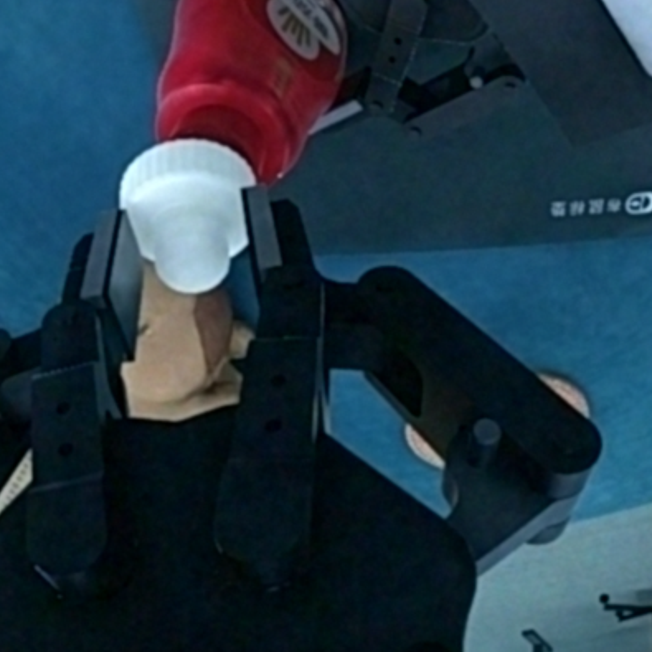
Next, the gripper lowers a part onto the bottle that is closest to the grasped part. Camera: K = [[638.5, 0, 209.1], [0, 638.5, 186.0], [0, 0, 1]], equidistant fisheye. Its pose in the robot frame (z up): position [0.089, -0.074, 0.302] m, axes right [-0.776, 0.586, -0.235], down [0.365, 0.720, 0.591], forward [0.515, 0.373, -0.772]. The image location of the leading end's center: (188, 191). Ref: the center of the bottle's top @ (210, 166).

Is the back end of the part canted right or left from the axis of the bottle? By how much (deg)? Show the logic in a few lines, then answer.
Leading end at (188, 191)
30 mm back along its center line: (192, 272)
If it were straight, that would be at (157, 262)
The difference has a component of 36.0 px right
At about 3.94 px/mm, that's 36.0 / 3.94 = 9.1 mm
Its back end leans asin(9.1 / 30) = 18° that way, so its leading end points left
So: right, 18 degrees
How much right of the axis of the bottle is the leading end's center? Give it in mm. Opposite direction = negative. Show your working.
Leading end at (188, 191), bottle at (210, 166)
Gap along the axis ≈ 13.0 mm
Pushed straight on, it lands at (199, 166)
Its miss has a component of 10.2 px left
Scale that way ≈ 3.3 px/mm
Offset = 10.2 / 3.3 = 3.1 mm
So: -3.1
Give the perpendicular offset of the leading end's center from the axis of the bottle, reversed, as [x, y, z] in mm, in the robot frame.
[-2.9, 1.8, 0.0]
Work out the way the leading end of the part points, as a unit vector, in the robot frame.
[0.18, -0.25, -0.95]
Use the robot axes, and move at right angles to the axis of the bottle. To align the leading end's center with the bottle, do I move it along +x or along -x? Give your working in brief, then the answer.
Move right ≈ 3.1 mm, along [-0.56, 0.83, 0.00]
Move farther from the camera ≈ -1.4 mm, along [0.83, 0.56, 0.00]
x: 3.1 × -0.56 + -1.4 × 0.83 = -2.9 mm
So: -x
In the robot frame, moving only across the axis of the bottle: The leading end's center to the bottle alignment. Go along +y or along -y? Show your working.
Move right ≈ 3.1 mm, along [-0.56, 0.83, 0.00]
Move farther from the camera ≈ -1.4 mm, along [0.83, 0.56, 0.00]
y: 3.1 × 0.83 + -1.4 × 0.56 = 1.8 mm
So: +y
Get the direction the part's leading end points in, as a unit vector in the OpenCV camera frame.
[-0.06, -0.68, 0.73]
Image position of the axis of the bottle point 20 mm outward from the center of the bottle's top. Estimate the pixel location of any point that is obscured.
(193, 207)
